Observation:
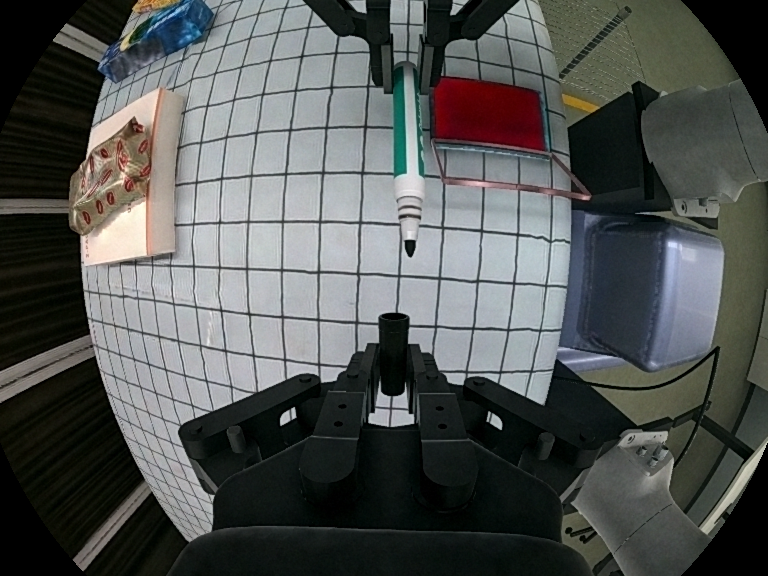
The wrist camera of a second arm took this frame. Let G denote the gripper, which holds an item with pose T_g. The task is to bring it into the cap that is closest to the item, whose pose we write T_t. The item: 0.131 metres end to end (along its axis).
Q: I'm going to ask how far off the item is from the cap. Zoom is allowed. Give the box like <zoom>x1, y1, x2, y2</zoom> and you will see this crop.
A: <zoom>320, 190, 500, 370</zoom>
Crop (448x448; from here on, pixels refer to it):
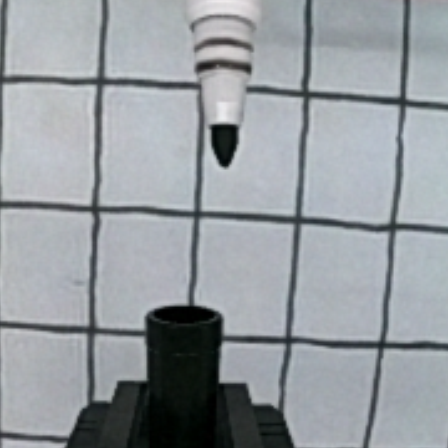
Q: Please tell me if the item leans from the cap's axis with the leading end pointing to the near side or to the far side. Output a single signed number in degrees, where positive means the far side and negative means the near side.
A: -16
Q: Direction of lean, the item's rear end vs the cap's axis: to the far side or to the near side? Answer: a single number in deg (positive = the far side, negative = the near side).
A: 16
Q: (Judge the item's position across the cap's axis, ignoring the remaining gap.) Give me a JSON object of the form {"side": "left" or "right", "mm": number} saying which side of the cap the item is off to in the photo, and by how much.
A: {"side": "right", "mm": 7.6}
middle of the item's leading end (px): [224, 167]
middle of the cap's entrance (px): [184, 314]
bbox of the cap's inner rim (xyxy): [152, 306, 215, 323]
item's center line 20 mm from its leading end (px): [223, 69]
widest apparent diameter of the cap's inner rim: 62 px
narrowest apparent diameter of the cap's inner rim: 17 px
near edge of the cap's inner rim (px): [183, 323]
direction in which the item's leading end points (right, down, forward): [-0.01, 0.99, -0.11]
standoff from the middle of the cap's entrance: 30.3 mm
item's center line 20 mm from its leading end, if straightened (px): [225, 63]
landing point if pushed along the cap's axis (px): [221, 319]
